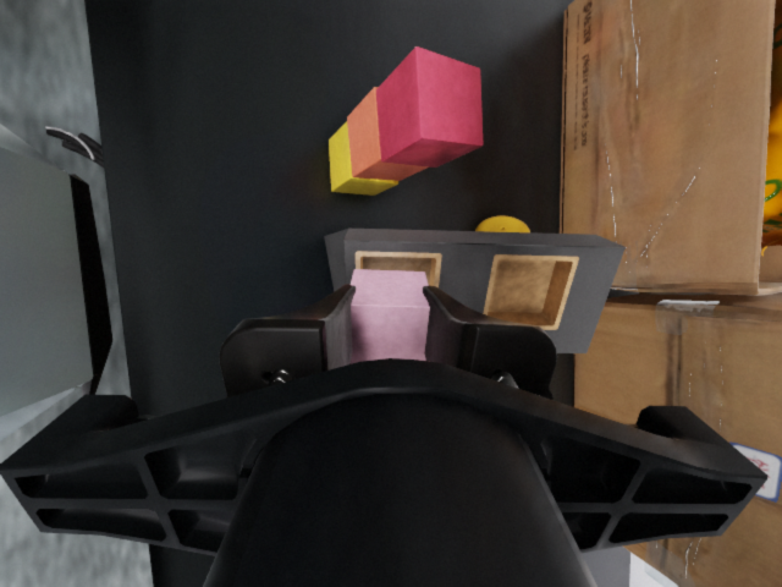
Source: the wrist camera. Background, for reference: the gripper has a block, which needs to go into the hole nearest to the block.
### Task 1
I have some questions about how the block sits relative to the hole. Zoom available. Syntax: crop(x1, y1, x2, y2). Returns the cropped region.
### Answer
crop(290, 200, 450, 360)
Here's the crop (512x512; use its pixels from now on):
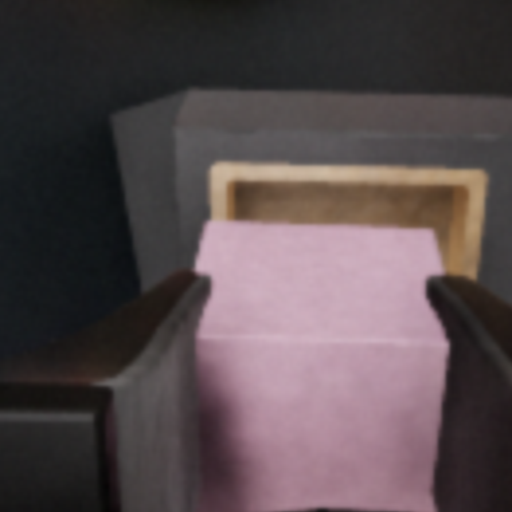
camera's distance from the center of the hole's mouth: 16.3 cm
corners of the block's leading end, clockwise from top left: (202, 218), (434, 226), (414, 414), (206, 408)
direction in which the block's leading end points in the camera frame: [-0.01, -0.50, 0.87]
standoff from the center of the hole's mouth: 7.3 mm
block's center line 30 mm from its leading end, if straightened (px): (314, 424)
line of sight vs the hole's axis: 25°
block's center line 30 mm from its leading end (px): (316, 439)
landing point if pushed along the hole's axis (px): (315, 302)
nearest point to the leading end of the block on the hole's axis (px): (344, 313)
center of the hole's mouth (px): (343, 293)
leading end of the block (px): (315, 322)

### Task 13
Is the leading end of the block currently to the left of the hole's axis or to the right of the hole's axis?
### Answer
left

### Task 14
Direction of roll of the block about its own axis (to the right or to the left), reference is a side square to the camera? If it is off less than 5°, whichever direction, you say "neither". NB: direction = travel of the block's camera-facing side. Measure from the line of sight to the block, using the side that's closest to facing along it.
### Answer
neither

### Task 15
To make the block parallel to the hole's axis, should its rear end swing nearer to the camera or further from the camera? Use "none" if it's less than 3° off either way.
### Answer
nearer
